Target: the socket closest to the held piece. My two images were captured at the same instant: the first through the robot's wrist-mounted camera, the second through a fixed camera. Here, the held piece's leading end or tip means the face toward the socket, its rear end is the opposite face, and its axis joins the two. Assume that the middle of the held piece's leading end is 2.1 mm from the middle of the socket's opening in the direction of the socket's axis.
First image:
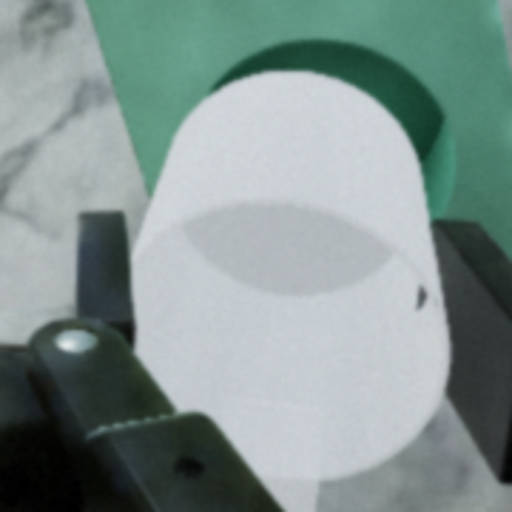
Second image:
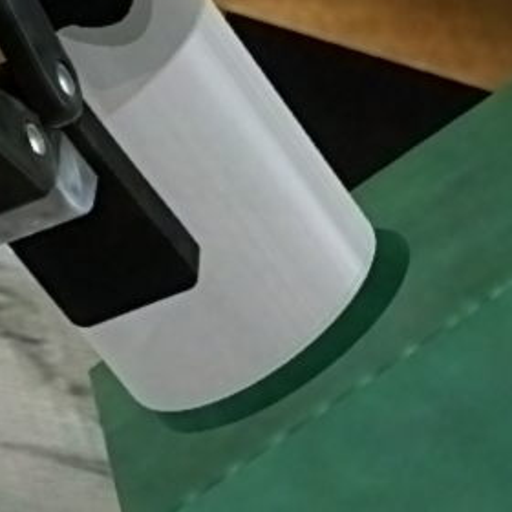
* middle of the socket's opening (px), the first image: (318, 164)
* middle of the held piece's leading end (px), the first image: (290, 187)
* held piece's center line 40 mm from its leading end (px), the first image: (278, 310)
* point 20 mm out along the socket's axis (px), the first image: (312, 218)
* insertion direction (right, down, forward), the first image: [0.25, -0.41, 0.88]
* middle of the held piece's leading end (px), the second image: (255, 315)
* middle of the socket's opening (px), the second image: (281, 329)
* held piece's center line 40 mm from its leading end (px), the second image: (110, 121)
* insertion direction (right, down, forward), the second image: [0.57, 0.74, 0.35]
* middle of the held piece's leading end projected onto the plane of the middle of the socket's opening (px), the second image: (262, 325)
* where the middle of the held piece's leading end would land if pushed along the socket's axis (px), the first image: (291, 182)

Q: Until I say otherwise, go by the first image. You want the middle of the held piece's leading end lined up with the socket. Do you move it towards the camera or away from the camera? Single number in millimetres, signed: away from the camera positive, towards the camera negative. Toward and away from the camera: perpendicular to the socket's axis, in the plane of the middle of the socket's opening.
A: -4.3

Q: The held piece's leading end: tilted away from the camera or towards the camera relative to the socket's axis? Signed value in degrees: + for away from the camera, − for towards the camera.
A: +1

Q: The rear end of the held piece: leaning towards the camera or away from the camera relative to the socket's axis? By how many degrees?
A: towards, 1 degree

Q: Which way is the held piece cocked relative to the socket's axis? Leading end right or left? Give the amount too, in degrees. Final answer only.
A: left, 1 degree

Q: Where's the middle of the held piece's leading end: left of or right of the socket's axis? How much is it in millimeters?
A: left, 4.3 mm

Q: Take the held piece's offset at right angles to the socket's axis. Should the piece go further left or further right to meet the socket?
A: right
